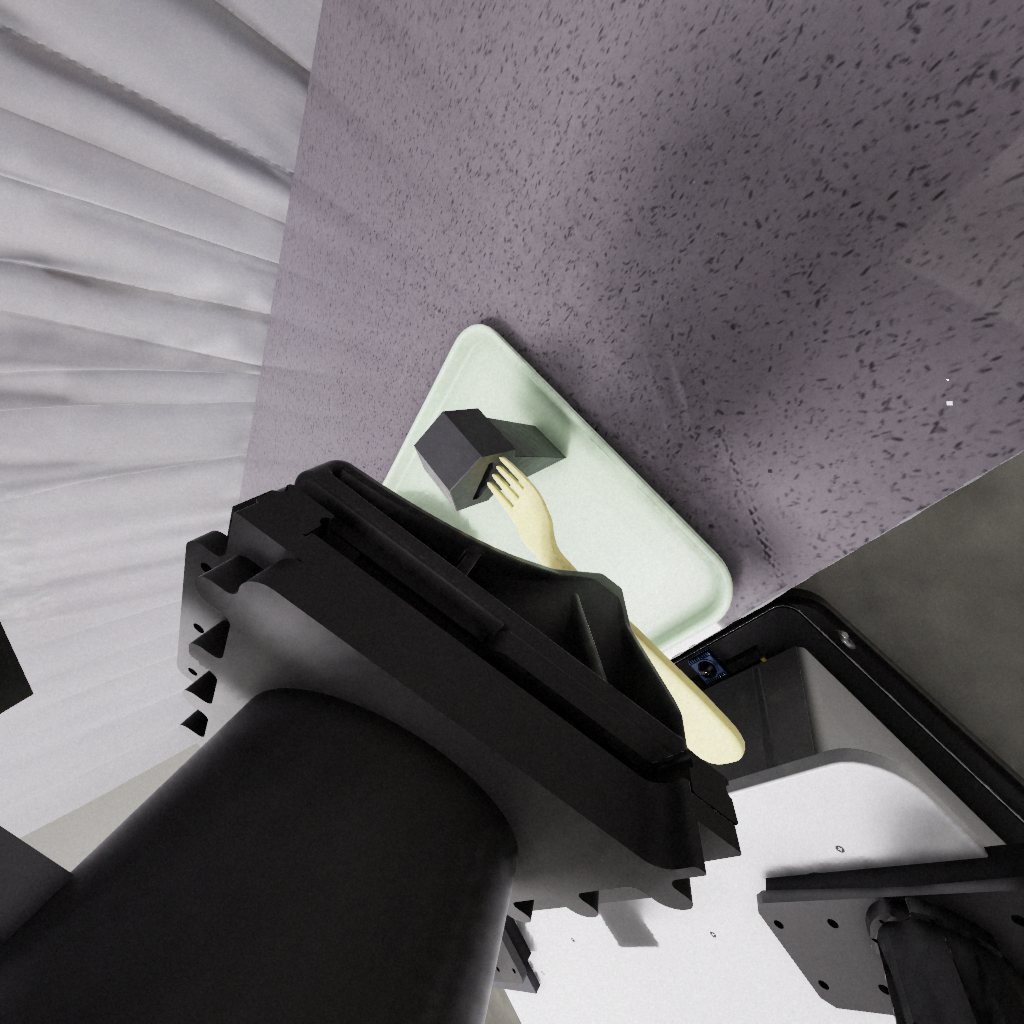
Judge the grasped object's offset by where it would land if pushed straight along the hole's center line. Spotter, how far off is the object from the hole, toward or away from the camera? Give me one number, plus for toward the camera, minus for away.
+4.2 mm
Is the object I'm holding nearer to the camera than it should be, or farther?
It's nearer than it should be.
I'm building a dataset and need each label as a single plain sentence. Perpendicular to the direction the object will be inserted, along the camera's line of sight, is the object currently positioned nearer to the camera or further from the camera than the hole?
It is positioned nearer to the camera.
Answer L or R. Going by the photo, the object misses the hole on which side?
R
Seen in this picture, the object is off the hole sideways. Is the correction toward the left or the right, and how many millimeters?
Toward the left, 7.8 mm
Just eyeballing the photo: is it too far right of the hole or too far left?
It's too far right.
